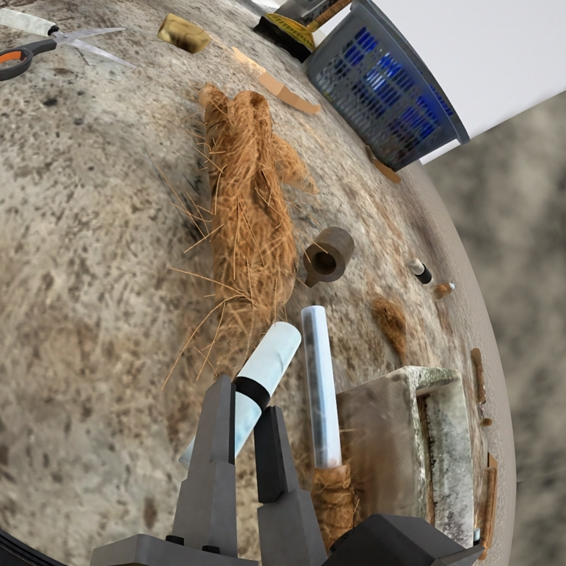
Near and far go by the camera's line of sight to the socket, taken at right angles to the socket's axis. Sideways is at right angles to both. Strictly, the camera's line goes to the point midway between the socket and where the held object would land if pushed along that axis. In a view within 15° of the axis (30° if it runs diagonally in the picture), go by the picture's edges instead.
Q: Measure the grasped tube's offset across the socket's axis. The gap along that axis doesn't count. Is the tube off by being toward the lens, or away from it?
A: Toward the lens, 2 mm.
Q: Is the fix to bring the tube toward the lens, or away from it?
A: Away from the lens, 2 mm.
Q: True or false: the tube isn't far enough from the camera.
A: True
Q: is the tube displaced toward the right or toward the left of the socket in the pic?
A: toward the right
